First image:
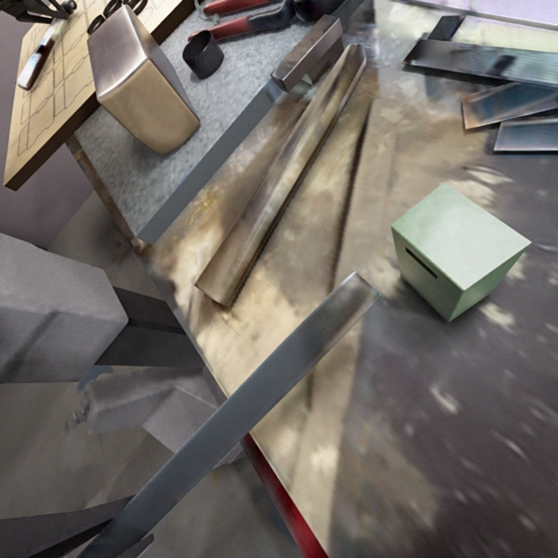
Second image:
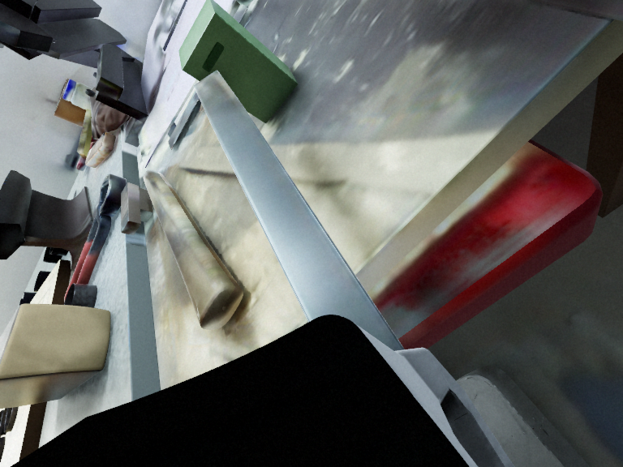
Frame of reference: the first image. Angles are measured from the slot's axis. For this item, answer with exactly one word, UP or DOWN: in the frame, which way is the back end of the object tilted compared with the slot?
DOWN
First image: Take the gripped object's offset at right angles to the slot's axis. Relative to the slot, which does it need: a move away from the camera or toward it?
away
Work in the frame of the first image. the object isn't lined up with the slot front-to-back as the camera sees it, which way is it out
forward, toward the camera
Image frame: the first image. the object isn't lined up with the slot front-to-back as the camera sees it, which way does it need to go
back, away from the camera
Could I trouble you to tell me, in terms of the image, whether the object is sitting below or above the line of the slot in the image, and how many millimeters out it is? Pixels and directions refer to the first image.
Above, 7.6 mm
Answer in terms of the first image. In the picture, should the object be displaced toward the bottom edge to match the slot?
Yes
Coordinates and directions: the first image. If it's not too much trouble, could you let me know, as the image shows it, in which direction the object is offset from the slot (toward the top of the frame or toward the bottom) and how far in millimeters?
Toward the top of the frame, 7.6 mm
